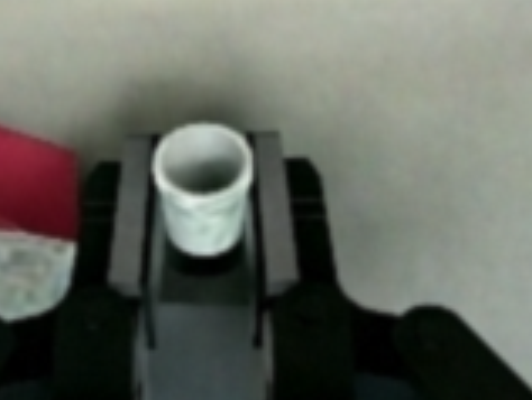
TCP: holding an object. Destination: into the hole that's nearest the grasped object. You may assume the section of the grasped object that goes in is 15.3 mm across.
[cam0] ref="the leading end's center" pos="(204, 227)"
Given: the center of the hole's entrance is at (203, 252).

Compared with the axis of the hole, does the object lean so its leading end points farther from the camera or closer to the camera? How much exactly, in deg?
22 deg farther

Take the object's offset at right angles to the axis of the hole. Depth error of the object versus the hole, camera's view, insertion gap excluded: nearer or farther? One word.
nearer

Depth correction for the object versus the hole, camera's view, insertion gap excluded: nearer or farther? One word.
farther
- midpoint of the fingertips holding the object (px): (203, 189)
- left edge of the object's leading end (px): (166, 227)
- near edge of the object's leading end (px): (205, 259)
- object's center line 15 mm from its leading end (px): (203, 182)
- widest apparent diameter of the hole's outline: 83 px
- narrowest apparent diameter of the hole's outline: 48 px

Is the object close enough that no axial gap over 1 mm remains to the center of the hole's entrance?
no
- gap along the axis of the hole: 0.0102 m
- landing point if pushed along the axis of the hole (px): (205, 268)
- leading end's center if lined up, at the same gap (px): (203, 212)
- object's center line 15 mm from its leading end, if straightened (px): (204, 161)
